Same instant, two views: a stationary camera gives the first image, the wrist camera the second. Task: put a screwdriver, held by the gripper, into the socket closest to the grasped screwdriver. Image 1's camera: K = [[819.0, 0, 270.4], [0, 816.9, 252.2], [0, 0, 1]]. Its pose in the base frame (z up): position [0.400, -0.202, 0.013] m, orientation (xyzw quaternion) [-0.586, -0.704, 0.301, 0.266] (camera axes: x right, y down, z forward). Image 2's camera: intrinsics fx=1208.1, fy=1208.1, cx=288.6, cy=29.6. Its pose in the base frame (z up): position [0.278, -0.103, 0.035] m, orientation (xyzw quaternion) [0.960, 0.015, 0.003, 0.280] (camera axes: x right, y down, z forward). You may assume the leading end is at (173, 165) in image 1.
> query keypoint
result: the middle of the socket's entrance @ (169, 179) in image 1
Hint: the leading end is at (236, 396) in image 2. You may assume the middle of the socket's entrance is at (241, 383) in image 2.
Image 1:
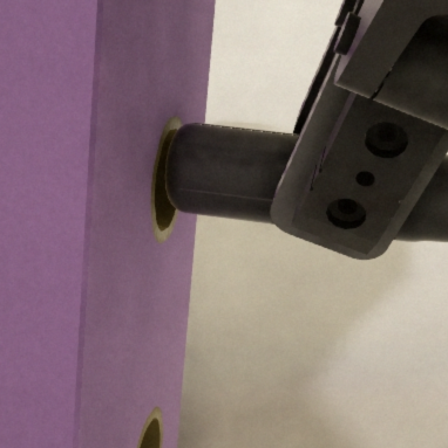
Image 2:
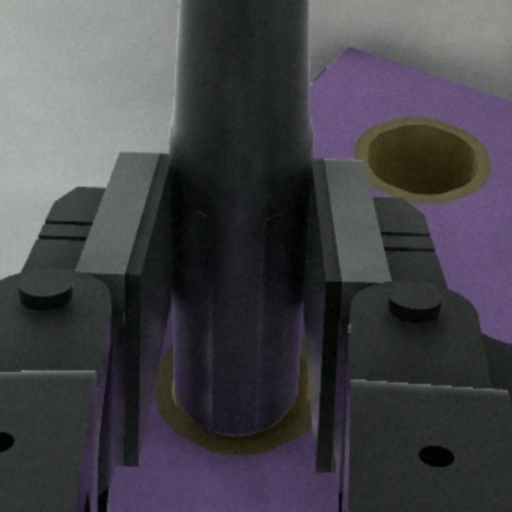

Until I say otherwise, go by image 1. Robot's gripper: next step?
Shift the screwdriver 2.9 mm toward the bottom of the picture and 1.5 mm further from the camera. Then slide it straight in.
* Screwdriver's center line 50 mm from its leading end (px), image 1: (428, 196)
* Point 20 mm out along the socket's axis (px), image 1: (268, 192)
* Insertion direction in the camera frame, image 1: [-0.99, -0.13, 0.11]
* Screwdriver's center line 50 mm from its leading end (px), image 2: (241, 120)
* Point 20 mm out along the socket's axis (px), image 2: (242, 283)
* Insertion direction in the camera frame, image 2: [-0.03, 0.84, 0.54]
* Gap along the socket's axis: 0.8 mm
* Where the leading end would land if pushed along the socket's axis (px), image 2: (236, 400)
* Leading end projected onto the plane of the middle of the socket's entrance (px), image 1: (169, 165)
